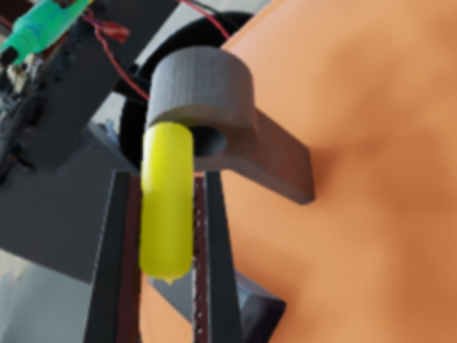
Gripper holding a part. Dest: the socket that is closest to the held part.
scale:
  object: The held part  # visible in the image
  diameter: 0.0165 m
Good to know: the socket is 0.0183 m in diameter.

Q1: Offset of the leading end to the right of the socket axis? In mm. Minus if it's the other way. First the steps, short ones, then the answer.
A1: Leading end at [168, 137], socket at [200, 142]
Gap along the axis ≈ 3.2 mm
Pushed straight in, it lands at [169, 129]
Its miss has a component of 32.6 px to the left
Scale that way ≈ 2.84 px/mm
Offset = 32.6 / 2.84 = 11.5 mm
Answer: -11.5
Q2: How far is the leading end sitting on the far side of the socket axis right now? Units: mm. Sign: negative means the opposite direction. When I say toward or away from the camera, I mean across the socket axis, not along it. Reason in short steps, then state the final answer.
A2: Leading end at [168, 137], socket at [200, 142]
Gap along the axis ≈ 3.2 mm
Pushed straight in, it lands at [169, 129]
Its miss has a component of 10.1 px nearer to the camera
Scale that way ≈ 1.77 px/mm
Offset = 10.1 / 1.77 = 5.7 mm
Answer: -5.7
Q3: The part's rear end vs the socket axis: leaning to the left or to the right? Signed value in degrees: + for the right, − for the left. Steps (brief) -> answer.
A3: Leading end at [168, 137]
30 mm back along its center line: [166, 215]
If it were straight, that would be at [160, 215]
The difference has a component of 5.9 px to the right
At about 3.3 px/mm, that's 5.9 / 3.3 = 1.8 mm
Its rear end leans asin(1.8 / 30) = 3° that way, so its leading end points to the left
Answer: 3
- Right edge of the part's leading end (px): [192, 137]
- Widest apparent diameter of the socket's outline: 51 px
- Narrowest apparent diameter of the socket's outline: 31 px
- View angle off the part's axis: 52°
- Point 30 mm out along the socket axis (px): [197, 217]
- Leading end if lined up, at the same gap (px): [200, 149]
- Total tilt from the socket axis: 3°
